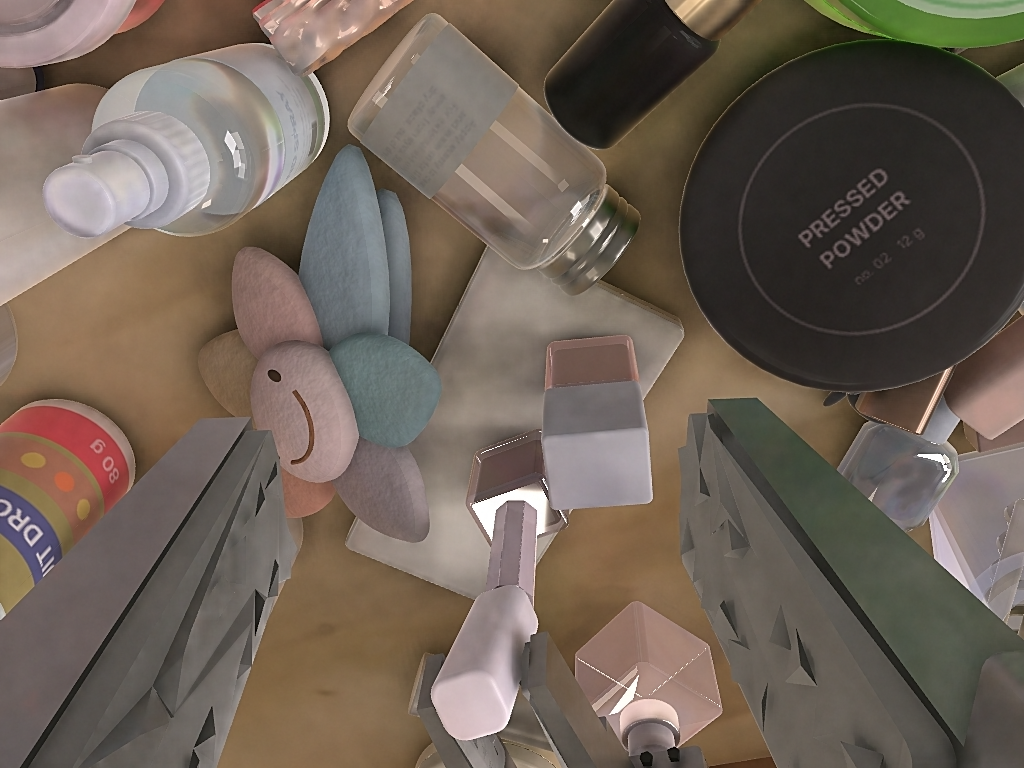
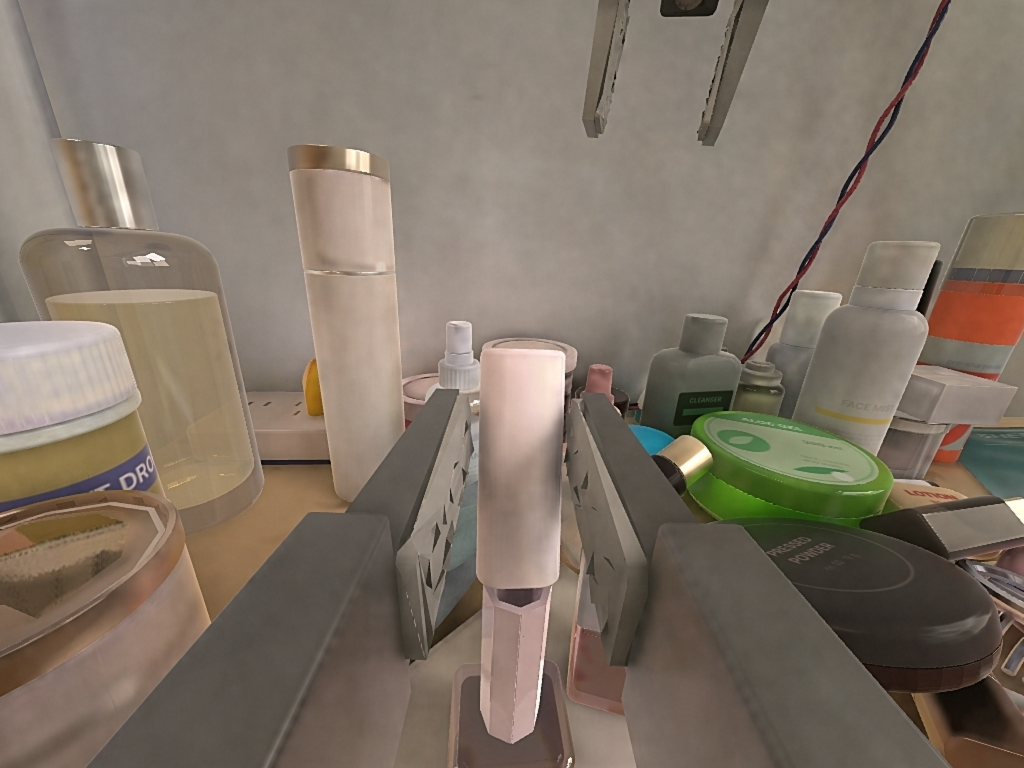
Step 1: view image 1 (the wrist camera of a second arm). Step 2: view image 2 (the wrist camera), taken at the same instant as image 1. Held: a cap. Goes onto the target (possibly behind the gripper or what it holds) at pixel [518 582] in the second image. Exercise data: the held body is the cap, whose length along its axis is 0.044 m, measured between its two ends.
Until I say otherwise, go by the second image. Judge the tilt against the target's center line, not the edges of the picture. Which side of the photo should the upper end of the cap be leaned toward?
The right.

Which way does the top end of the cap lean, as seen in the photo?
Left

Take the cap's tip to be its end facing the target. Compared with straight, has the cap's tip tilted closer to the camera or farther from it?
Closer to the camera.
